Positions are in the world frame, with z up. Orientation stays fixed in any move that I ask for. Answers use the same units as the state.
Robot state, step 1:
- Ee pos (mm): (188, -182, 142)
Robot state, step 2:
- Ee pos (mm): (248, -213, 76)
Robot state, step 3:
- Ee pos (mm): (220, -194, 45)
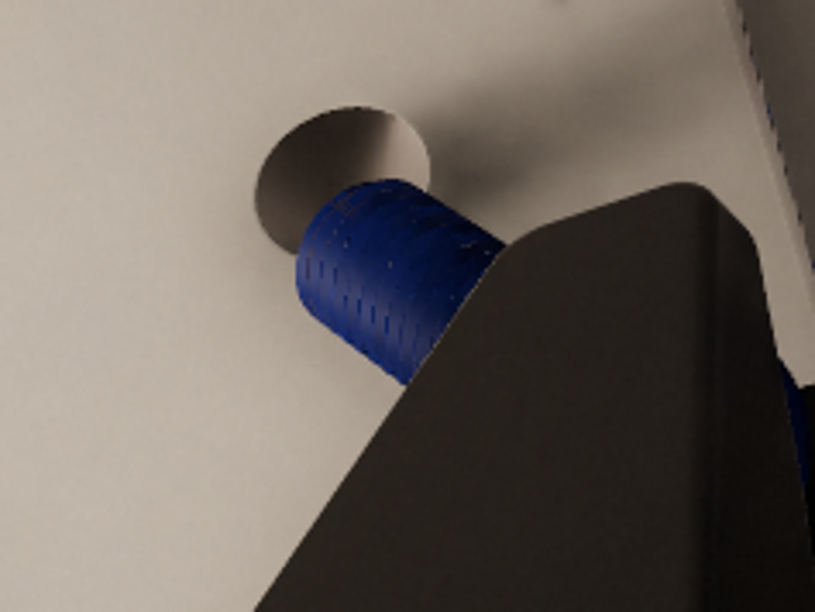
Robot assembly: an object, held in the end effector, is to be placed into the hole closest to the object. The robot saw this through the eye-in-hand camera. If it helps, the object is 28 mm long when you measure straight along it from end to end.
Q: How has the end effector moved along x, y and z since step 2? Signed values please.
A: (-28, 19, -31)
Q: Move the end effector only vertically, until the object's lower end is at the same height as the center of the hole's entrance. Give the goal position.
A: (220, -194, 40)
